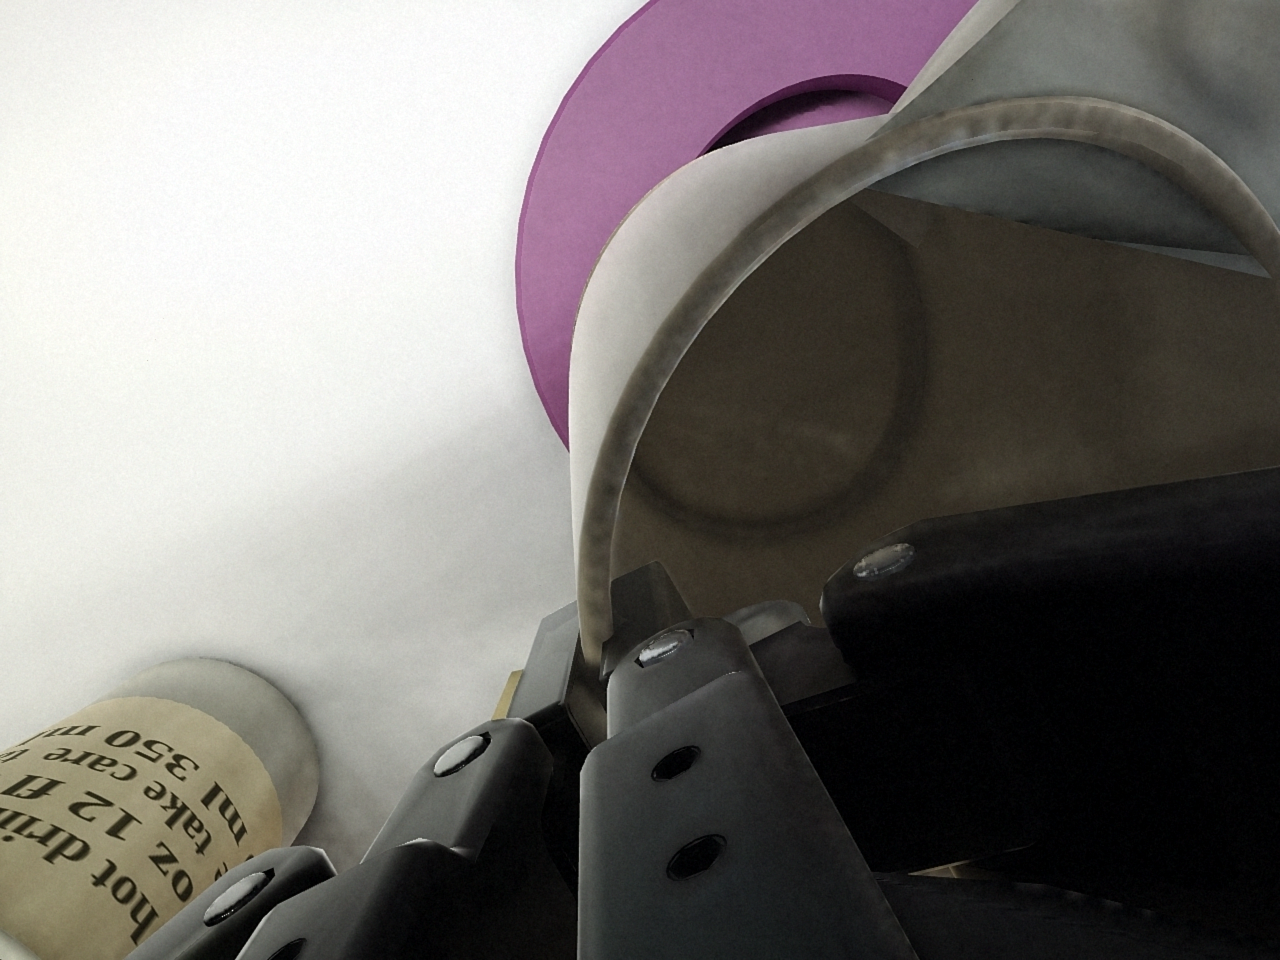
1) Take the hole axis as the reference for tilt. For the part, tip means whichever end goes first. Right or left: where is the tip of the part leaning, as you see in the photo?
left
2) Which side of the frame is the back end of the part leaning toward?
Right
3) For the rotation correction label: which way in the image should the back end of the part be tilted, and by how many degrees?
Left, 8°
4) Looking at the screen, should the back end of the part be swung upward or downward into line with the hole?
upward
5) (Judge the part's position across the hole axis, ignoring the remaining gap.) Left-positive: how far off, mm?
18.1 mm
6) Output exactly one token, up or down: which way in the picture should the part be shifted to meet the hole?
up
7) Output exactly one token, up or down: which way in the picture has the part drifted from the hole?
down
